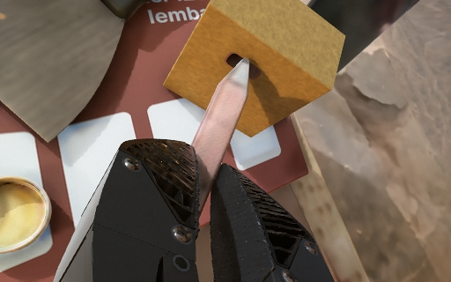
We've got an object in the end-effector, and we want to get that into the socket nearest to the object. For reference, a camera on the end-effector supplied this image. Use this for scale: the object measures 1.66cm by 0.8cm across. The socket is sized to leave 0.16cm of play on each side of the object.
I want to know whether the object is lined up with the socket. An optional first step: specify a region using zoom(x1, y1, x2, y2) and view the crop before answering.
zoom(160, 0, 340, 180)
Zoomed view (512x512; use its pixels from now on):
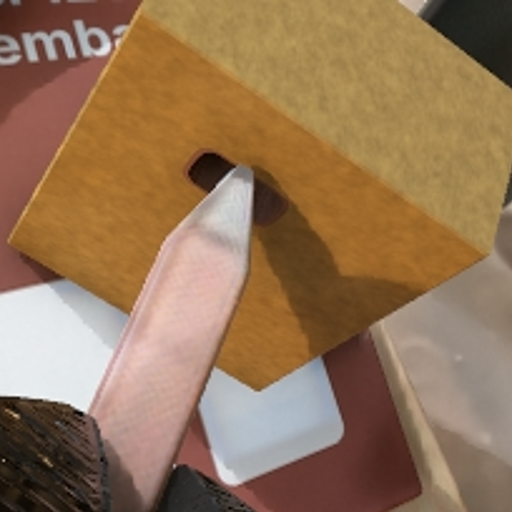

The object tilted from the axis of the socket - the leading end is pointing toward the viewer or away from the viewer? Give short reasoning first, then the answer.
Leading end at [245, 168]
50 mm back along its center line: [148, 396]
If it were straight, that would be at [151, 384]
The difference has a component of 14.0 px away from the viewer
At about 2.66 px/mm, that's 14.0 / 2.66 = 5.3 mm
Its back end leans asin(5.3 / 50) = 6° that way, so its leading end points toward the viewer
Answer: toward

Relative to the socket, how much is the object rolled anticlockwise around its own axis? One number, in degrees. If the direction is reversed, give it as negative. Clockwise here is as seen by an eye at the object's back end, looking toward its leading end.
+8

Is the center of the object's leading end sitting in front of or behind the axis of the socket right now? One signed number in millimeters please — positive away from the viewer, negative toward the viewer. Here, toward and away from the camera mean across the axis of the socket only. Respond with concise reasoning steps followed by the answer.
Leading end at [245, 168], socket at [235, 188]
Gap along the axis ≈ 3.5 mm
Pushed straight in, it lands at [251, 155]
Its miss has a component of 37.4 px toward the viewer
Scale that way ≈ 3.49 px/mm
Offset = 37.4 / 3.49 = 10.7 mm
Answer: -10.7

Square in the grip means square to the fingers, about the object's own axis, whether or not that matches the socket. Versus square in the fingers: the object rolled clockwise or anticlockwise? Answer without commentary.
anticlockwise

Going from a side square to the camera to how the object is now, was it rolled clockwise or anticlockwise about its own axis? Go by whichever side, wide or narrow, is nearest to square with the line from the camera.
clockwise

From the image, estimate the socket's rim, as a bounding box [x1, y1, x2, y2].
[188, 152, 283, 223]

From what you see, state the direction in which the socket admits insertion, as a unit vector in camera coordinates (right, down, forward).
[0.34, -0.83, 0.45]

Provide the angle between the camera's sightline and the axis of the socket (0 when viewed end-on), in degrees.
50 deg

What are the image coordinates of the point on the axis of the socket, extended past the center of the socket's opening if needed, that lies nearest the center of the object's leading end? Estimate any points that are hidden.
[229, 201]
